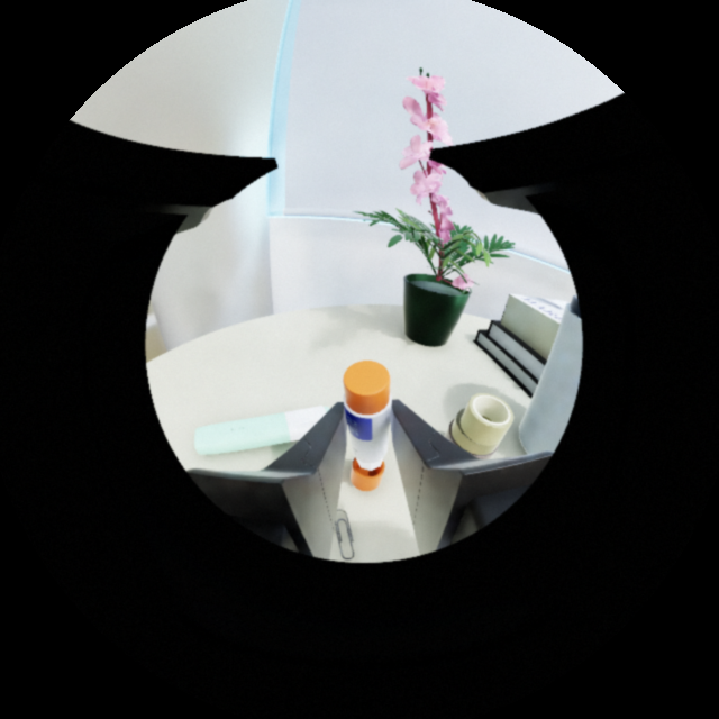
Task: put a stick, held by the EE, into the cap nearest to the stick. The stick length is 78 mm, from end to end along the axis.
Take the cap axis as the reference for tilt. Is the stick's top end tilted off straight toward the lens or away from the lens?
Toward the lens, 12.7 degrees.
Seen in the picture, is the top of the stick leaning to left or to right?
left
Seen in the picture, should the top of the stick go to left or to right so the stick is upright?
right
